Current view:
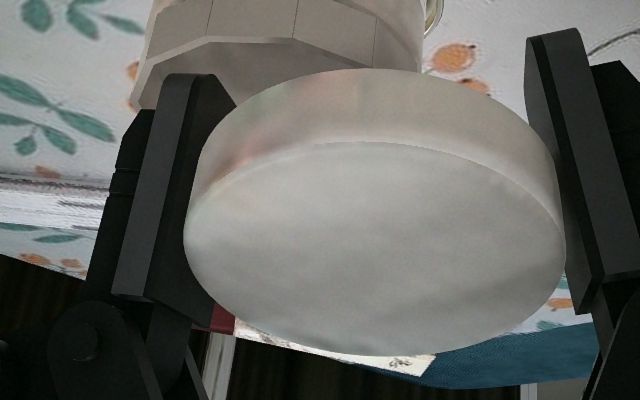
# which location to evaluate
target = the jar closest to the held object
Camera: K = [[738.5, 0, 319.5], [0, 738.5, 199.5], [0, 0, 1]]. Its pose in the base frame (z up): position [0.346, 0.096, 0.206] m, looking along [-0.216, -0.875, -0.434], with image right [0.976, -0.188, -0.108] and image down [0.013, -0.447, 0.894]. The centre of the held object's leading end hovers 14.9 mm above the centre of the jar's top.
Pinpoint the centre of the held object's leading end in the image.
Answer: (373, 202)

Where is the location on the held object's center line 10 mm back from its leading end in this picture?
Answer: (370, 255)

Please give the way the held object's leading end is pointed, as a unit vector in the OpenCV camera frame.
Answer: [0.09, -0.78, 0.62]

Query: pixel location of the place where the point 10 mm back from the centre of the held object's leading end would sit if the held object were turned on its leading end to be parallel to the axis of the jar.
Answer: (368, 262)

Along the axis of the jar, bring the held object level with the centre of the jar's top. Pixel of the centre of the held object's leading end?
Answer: (380, 121)

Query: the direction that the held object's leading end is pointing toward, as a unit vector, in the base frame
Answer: [-0.06, -0.21, -0.98]

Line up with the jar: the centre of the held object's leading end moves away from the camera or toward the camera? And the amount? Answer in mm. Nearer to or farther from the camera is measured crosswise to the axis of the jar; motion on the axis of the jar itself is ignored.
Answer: away, 5.8 mm

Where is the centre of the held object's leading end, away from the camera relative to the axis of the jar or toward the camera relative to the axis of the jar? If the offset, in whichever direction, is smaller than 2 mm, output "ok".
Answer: toward

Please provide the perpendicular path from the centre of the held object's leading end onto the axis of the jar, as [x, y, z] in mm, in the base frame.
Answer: [-18.4, -1.3, 0.0]

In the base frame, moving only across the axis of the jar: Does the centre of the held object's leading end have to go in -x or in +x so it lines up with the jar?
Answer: -x

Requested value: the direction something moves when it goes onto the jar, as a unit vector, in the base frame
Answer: [0.00, 0.00, -1.00]

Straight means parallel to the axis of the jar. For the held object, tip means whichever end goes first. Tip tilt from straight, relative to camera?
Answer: 13° away from the camera.

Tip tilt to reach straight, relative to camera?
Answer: 13° toward the camera.

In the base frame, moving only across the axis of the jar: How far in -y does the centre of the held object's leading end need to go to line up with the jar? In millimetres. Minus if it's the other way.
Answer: 1.3

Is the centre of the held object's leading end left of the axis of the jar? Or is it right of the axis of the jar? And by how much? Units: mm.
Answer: right, 17.6 mm

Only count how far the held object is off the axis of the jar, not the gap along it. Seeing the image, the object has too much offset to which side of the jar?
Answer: The right
